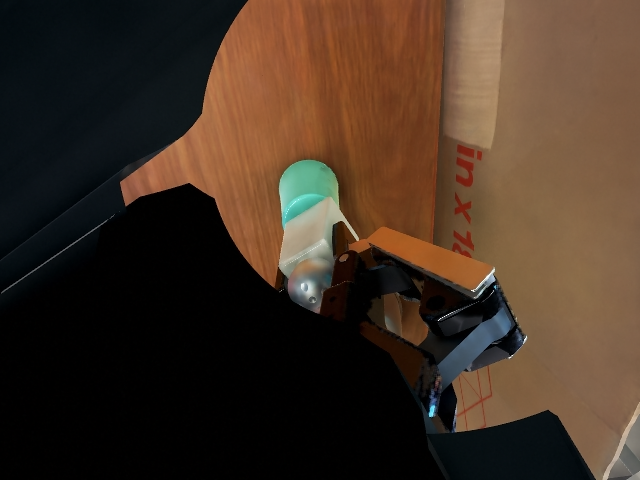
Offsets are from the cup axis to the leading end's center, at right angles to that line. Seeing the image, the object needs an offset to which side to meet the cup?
The left

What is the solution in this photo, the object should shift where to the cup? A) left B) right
A

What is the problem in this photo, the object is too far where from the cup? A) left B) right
B

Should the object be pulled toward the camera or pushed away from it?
pulled

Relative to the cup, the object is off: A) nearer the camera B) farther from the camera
B

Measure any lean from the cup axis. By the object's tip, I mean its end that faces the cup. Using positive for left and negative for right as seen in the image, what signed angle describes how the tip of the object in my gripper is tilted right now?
-6.5°

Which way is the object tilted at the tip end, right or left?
Right

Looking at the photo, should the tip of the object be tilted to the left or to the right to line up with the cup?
To the left.

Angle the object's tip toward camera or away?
toward
